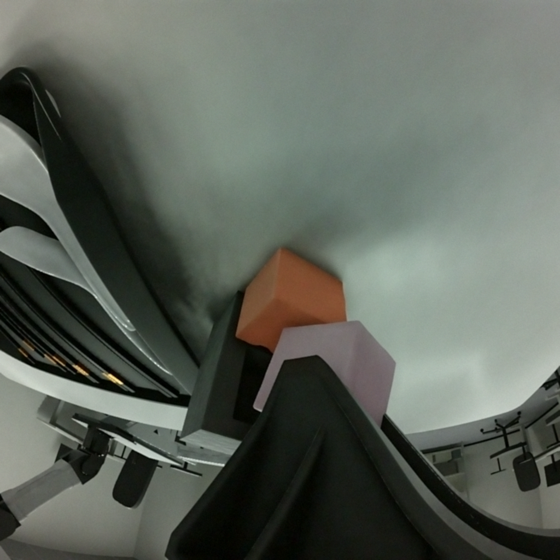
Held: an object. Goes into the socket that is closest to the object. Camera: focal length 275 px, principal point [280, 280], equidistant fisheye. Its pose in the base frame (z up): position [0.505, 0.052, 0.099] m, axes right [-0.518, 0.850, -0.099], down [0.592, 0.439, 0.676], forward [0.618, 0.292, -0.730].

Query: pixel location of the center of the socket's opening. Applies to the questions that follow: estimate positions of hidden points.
[277, 392]
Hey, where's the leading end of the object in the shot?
[296, 383]
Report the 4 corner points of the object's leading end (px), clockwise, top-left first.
[282, 327], [329, 364], [308, 432], [251, 407]
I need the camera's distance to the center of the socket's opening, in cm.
12.6 cm
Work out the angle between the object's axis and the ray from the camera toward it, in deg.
47.7 degrees
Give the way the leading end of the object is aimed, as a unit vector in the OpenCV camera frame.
[-0.69, 0.18, 0.70]
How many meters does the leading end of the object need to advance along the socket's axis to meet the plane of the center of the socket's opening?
0.0147 m
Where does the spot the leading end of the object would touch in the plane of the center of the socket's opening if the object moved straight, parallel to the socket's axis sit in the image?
[277, 393]
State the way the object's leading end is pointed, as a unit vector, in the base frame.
[0.90, -0.31, -0.32]
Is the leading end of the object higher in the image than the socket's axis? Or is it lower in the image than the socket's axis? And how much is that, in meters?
lower, 0.0005 m
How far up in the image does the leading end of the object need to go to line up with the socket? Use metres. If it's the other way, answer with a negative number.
0.0005
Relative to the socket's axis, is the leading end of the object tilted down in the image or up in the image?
up
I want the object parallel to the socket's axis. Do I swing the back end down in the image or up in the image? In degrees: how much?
up, 26.2 degrees
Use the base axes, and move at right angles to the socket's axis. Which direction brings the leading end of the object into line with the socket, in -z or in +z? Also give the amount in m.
-z, 0.0004 m
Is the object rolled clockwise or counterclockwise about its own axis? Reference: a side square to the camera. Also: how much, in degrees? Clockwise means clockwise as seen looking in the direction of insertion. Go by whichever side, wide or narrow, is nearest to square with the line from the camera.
clockwise, 18.0 degrees
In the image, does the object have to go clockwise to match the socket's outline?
No.
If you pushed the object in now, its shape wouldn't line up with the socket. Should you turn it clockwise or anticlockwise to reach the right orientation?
Turn it anticlockwise.
